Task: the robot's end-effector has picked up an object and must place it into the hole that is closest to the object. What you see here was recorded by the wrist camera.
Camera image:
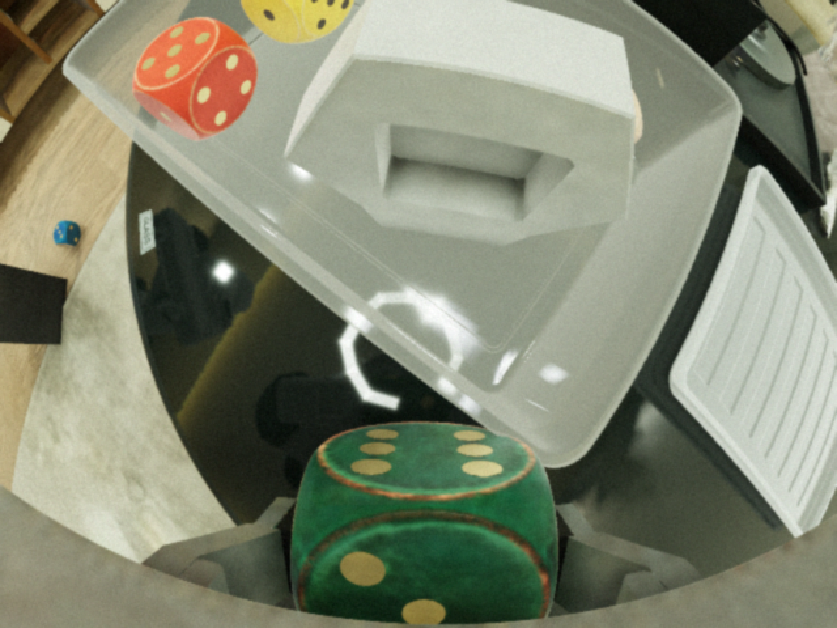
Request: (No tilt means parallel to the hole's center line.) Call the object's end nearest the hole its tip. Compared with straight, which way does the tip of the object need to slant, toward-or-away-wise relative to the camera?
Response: Away from the camera

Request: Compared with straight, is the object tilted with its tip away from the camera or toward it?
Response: It's tilted with its tip toward the camera.

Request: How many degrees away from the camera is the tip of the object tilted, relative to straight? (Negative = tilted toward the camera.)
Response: -5°

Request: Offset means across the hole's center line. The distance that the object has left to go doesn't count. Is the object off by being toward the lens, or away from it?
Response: Toward the lens, 25.8 mm.

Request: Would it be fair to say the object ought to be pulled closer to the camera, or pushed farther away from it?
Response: pushed

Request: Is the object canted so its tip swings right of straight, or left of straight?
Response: Left

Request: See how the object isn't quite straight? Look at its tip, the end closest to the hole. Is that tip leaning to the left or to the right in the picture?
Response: Left
